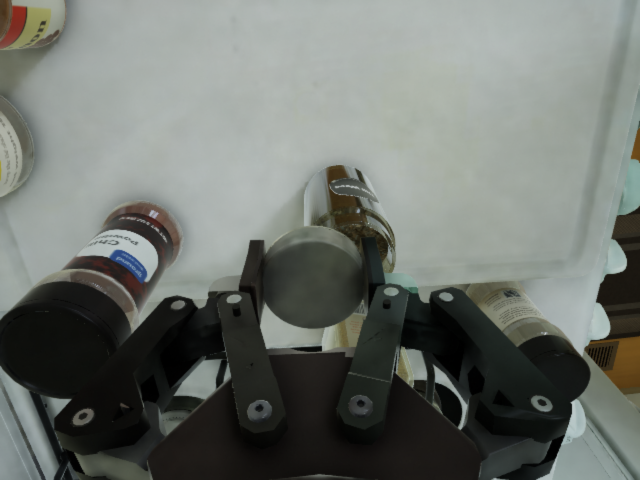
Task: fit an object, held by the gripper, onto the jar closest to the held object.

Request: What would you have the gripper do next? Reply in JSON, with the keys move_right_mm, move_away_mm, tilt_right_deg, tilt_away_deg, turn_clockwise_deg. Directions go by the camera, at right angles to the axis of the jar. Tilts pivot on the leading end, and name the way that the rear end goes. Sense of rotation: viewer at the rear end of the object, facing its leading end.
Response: {"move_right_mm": 18.1, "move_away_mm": -1.0, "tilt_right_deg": 2, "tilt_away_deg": -2, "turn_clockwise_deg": 0}
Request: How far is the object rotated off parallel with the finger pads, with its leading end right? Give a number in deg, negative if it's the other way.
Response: 0
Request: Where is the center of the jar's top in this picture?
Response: x=352, y=261
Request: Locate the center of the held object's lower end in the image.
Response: x=313, y=270
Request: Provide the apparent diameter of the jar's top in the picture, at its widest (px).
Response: 87
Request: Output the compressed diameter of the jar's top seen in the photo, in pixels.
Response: 76
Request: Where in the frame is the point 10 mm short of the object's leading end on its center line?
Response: x=313, y=282
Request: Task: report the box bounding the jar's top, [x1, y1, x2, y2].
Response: [310, 221, 395, 297]
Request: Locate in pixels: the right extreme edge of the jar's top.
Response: x=396, y=255
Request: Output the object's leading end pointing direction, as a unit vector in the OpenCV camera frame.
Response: [-0.01, -0.45, 0.89]
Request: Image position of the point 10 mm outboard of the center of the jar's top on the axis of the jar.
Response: x=355, y=271
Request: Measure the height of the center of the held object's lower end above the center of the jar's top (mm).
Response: 2
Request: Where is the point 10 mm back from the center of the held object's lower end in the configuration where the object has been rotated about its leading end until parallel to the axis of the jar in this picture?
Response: x=313, y=282
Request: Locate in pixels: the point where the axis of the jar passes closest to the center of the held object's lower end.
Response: x=353, y=263
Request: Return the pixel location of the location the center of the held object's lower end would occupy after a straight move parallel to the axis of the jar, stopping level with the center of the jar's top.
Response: x=313, y=268
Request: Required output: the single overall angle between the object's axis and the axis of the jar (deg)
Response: 2
